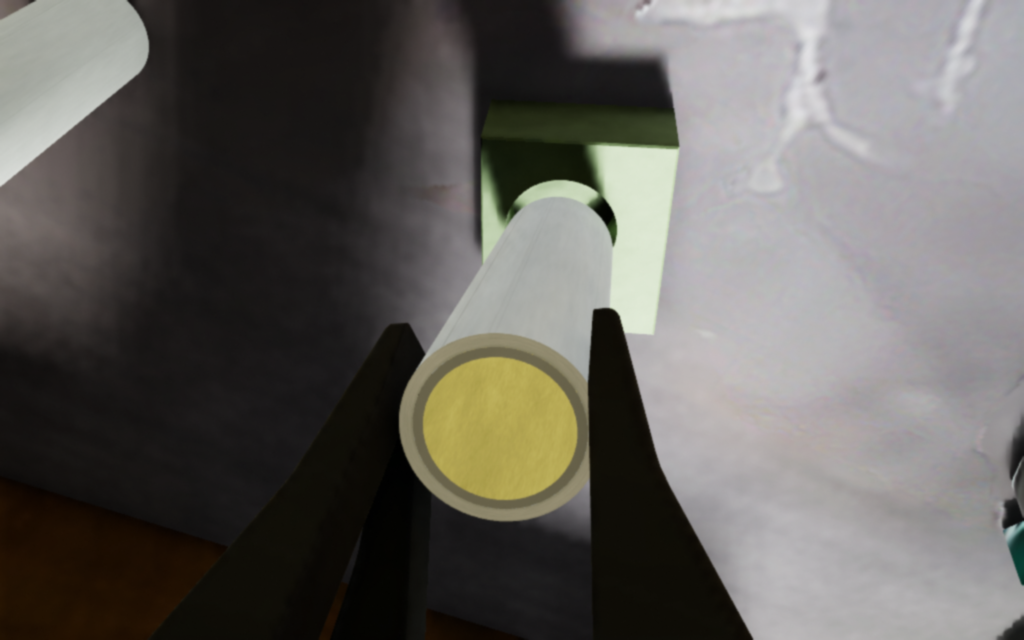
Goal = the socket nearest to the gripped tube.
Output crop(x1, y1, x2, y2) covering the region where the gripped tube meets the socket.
crop(340, 40, 910, 610)
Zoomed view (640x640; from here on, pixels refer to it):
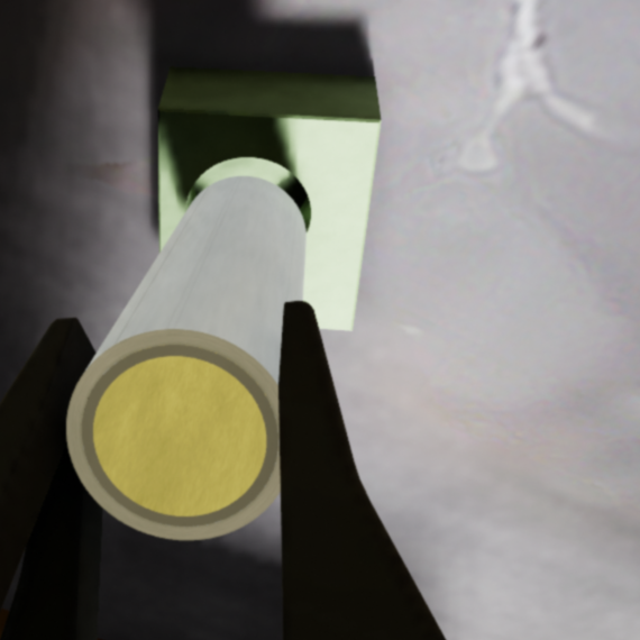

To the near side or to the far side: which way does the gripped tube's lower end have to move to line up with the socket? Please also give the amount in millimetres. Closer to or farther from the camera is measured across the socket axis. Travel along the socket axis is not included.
Near side, 0.2 mm

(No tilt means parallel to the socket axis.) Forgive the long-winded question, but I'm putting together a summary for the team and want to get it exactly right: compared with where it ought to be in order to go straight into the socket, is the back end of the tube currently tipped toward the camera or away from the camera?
Toward

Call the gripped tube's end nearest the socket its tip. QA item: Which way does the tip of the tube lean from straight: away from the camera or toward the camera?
The tip leans 18° away from the camera.

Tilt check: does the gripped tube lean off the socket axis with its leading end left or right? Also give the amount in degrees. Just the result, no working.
Right, 3°

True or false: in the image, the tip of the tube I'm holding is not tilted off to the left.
True
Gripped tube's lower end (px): (243, 238)
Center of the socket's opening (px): (248, 213)
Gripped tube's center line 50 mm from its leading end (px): (223, 300)
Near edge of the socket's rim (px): (253, 157)
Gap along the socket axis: 10.9 mm
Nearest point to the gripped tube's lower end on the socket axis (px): (245, 237)
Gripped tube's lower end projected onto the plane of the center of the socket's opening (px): (245, 214)
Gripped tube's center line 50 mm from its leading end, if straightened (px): (229, 375)
